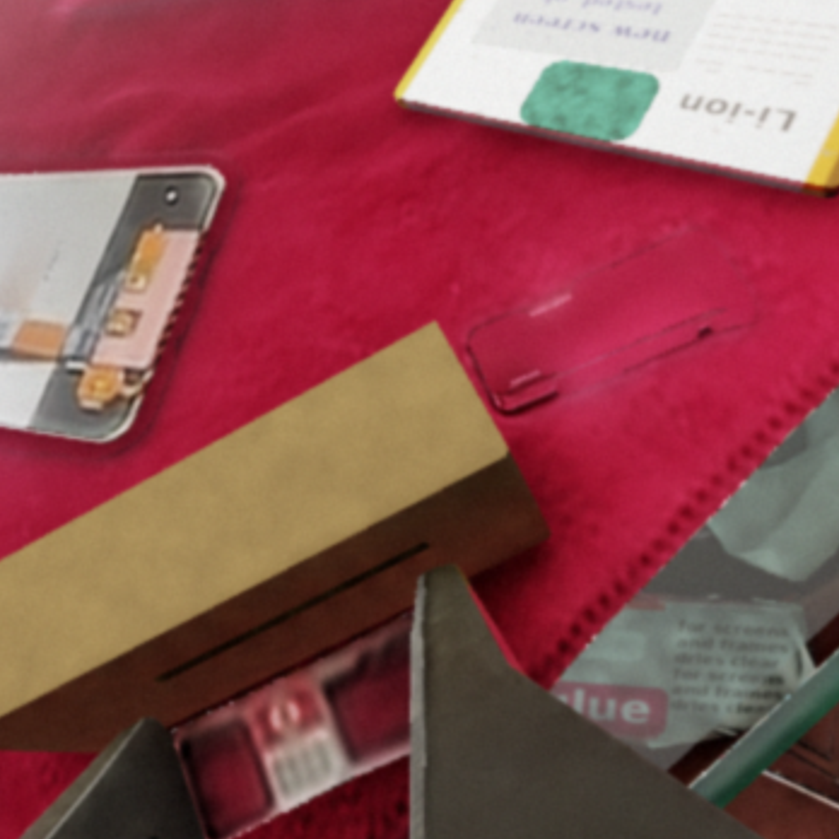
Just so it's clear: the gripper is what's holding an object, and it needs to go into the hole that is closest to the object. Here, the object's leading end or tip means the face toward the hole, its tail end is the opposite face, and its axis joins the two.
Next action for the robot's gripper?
Tilt the object's tail end 4° left and 10° toward the camera, pivoting on its leading end. Turn it 9° counterclockwise, as seen from its tail end. Then push it straight in.
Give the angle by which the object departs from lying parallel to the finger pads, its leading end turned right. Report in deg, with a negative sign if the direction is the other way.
-1
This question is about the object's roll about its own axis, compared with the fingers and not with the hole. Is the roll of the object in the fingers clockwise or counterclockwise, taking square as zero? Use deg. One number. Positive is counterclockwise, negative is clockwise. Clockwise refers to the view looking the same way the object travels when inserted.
-10
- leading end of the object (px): [307, 660]
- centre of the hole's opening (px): [288, 614]
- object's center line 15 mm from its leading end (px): [353, 774]
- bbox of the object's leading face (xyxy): [165, 592, 446, 728]
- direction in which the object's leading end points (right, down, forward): [-0.40, -0.83, 0.39]
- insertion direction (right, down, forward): [-0.33, -0.76, 0.55]
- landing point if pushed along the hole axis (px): [291, 613]
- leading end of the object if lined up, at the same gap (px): [304, 661]
